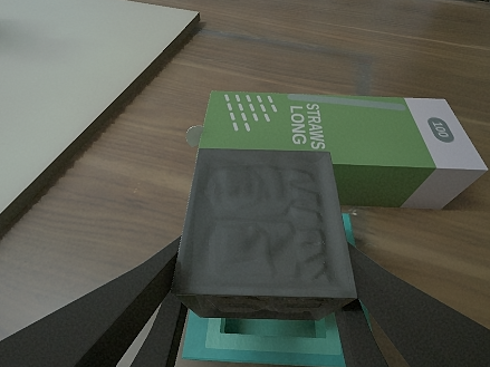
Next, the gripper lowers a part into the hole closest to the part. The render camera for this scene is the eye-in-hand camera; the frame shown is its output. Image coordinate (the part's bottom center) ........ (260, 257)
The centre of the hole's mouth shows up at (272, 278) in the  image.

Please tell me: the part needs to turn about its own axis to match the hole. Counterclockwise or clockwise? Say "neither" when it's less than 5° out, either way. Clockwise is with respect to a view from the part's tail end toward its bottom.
neither

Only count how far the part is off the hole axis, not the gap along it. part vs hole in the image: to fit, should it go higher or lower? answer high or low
low

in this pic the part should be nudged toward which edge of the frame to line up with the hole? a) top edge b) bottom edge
b

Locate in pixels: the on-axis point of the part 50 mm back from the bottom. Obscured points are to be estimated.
(263, 213)

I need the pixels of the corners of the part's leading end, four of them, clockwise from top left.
(213, 207), (308, 209), (320, 320), (198, 317)

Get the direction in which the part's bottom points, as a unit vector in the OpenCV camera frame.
[-0.01, 0.61, 0.79]

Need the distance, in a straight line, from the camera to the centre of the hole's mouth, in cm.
16.8 cm

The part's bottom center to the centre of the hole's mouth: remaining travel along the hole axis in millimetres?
Can't tell exactly from nearly end-on: probably 21 to 39 mm. A look from the side would help.

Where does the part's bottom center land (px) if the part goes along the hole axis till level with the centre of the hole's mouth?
(258, 271)

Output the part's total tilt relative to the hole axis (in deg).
1°
